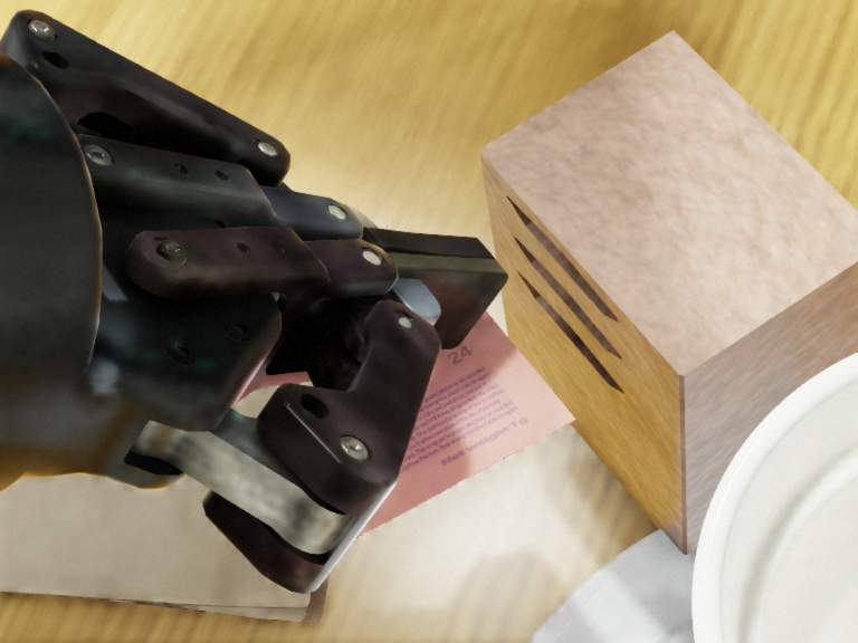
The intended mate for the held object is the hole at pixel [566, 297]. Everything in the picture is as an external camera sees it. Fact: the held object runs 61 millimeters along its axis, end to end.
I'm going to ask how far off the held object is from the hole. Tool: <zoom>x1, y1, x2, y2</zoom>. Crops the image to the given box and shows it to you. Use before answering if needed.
<zoom>280, 180, 690, 590</zoom>
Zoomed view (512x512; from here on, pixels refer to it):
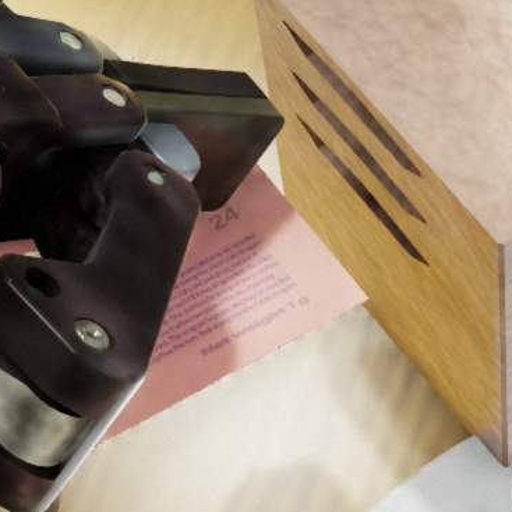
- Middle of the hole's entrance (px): (356, 146)
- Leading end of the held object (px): (307, 222)
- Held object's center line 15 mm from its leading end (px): (230, 265)
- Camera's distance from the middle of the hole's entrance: 42.9 cm
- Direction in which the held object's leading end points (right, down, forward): [0.84, -0.45, 0.29]
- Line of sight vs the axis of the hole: 74.0°
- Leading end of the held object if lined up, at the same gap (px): (285, 191)
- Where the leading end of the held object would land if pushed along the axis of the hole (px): (377, 177)
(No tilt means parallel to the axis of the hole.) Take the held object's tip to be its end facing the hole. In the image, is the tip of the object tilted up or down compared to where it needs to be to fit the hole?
down
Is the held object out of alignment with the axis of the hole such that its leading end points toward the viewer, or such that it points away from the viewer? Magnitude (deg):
4.6° away
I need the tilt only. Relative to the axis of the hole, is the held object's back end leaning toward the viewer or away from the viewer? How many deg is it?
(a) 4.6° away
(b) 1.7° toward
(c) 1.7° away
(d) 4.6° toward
d
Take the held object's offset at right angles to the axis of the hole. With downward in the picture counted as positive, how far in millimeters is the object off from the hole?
+6.2 mm
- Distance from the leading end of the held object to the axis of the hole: 6.2 mm
